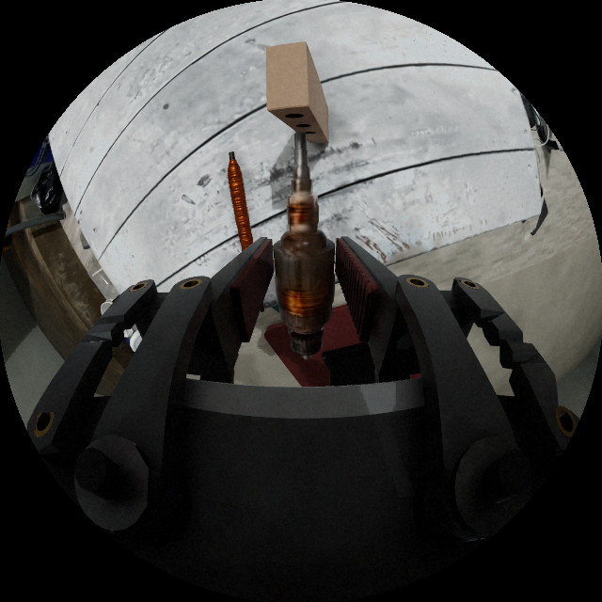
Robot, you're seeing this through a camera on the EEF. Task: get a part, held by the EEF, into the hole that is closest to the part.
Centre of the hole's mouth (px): (303, 125)
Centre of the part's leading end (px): (300, 132)
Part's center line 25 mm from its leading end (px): (301, 180)
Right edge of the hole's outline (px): (311, 125)
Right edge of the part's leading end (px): (306, 132)
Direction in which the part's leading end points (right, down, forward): [-0.03, -0.83, -0.56]
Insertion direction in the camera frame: [-0.03, -0.82, -0.57]
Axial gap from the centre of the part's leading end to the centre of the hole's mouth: 4.9 mm
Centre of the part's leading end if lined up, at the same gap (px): (303, 134)
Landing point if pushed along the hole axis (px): (300, 123)
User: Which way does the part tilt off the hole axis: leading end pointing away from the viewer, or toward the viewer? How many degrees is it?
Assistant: Away, 1°
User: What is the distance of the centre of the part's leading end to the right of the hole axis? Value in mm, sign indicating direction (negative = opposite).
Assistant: -1.7
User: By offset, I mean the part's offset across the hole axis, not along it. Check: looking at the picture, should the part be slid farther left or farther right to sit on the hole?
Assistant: Farther right
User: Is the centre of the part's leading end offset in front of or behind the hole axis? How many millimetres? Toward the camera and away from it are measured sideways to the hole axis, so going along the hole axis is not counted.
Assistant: Unclear from this view: somewhere between 9.0 mm in front and 1.0 mm behind. A closer look or another angle would help.
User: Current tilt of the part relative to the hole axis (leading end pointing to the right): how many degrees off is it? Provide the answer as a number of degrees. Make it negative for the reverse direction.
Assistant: 0
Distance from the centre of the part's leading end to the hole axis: 4.6 mm
